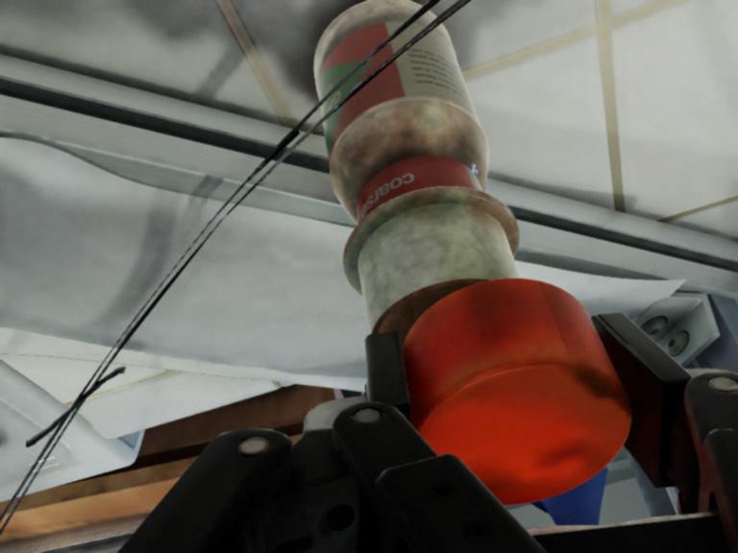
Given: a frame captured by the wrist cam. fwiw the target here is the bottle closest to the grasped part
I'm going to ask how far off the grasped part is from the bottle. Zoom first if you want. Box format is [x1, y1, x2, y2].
[340, 160, 710, 530]
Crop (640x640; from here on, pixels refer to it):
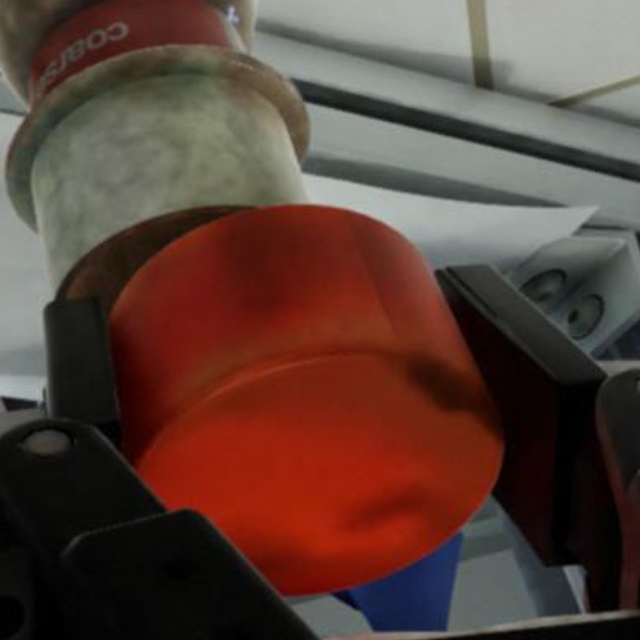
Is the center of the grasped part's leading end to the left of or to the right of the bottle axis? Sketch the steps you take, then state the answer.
Leading end at [270, 334], bottle at [192, 295]
Gap along the axis ≈ 10.4 mm
Pushed straight on, it lands at [251, 269]
Its miss has a component of 63.7 px to the right
Scale that way ≈ 7.56 px/mm
Offset = 63.7 / 7.56 = 8.4 mm
So: right
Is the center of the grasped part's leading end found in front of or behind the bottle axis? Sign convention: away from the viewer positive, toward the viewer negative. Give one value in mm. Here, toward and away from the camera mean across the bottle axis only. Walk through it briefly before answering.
Leading end at [270, 334], bottle at [192, 295]
Gap along the axis ≈ 10.4 mm
Pushed straight on, it lands at [251, 269]
Its miss has a component of 10.4 px toward the viewer
Scale that way ≈ 4.23 px/mm
Offset = 10.4 / 4.23 = 2.5 mm
So: -2.5
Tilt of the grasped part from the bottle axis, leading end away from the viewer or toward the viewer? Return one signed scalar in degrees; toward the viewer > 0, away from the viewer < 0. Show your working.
Leading end at [270, 334]
20 mm back along its center line: [307, 455]
If it were straight, that would be at [311, 475]
The difference has a component of 16.7 px toward the viewer
At about 3.84 px/mm, that's 16.7 / 3.84 = 4.3 mm
Its tail end leans asin(4.3 / 20) = 12° that way, so its leading end points away from the viewer
So: -12
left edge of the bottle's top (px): [56, 331]
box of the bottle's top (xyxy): [51, 205, 330, 372]
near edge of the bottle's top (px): [166, 212]
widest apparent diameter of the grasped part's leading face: 340 px
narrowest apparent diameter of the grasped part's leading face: 236 px
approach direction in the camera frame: [-0.14, -0.76, 0.63]
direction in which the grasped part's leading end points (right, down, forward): [-0.08, -0.62, 0.78]
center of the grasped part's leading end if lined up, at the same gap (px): [208, 360]
